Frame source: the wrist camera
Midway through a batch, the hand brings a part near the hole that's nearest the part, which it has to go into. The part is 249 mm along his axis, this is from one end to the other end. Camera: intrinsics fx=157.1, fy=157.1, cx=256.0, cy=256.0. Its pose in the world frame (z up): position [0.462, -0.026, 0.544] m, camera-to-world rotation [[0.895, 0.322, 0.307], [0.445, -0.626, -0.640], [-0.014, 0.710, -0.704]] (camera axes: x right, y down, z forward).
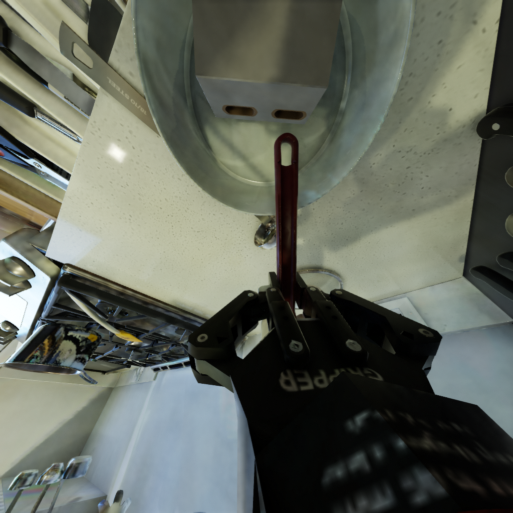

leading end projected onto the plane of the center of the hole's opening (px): (288, 115)
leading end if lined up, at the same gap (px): (286, 133)

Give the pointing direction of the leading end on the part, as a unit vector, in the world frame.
[-0.40, 0.71, -0.58]

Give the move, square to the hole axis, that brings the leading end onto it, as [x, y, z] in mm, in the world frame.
[0.3, 0.2, 0.1]
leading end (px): (286, 133)
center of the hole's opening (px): (288, 115)

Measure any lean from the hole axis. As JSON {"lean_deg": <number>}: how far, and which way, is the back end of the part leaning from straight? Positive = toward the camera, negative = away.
{"lean_deg": 9}

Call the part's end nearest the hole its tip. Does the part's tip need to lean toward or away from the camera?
It needs to lean toward the camera.
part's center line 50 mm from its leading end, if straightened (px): (279, 198)
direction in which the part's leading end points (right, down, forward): [-0.03, -0.98, -0.17]

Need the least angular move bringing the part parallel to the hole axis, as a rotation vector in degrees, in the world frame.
[10, 1, -5]

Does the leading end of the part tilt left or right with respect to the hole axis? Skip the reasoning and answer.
left

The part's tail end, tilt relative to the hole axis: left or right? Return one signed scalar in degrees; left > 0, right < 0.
-7
